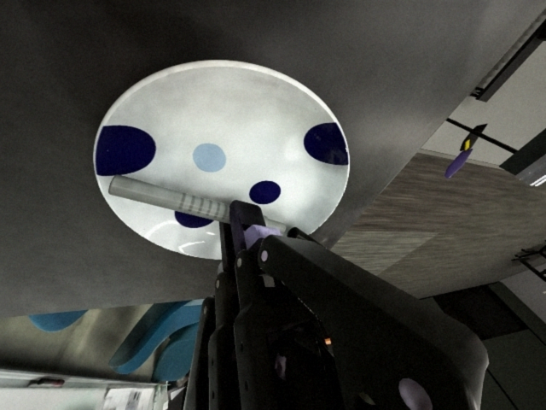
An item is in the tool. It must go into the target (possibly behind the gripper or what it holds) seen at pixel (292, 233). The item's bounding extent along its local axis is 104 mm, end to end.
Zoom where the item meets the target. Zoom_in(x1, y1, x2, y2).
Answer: zoom_in(220, 180, 320, 280)
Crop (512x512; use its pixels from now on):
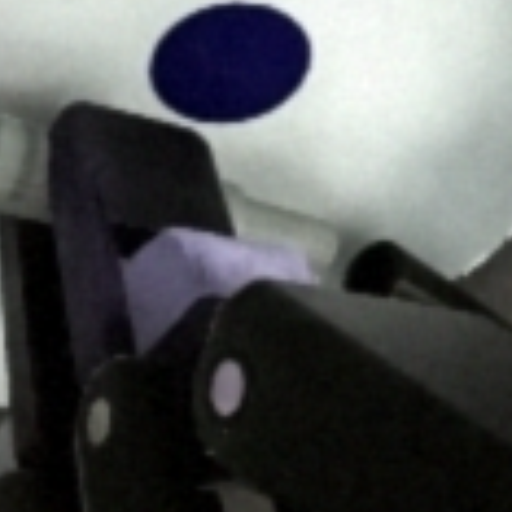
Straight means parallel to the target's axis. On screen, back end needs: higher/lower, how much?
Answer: Higher, 15°
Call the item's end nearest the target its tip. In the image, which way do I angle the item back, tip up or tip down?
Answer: Tip down
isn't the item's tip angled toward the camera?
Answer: no
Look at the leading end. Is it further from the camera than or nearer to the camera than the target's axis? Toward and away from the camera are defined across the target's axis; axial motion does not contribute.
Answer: Further
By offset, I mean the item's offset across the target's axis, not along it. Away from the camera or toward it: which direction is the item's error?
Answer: Away from the camera.
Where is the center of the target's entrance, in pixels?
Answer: (370, 274)
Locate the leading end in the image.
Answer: (319, 246)
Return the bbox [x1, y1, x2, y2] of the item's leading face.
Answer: [301, 219, 337, 273]
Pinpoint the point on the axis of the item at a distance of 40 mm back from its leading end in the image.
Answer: (84, 185)
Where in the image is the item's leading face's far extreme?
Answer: (304, 236)
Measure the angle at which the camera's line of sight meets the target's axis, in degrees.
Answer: 51°
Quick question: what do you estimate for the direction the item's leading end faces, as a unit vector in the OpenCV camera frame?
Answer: [0.79, 0.27, 0.55]
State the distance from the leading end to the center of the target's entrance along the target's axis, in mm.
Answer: 6.7 mm
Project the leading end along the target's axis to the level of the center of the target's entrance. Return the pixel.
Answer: (348, 265)
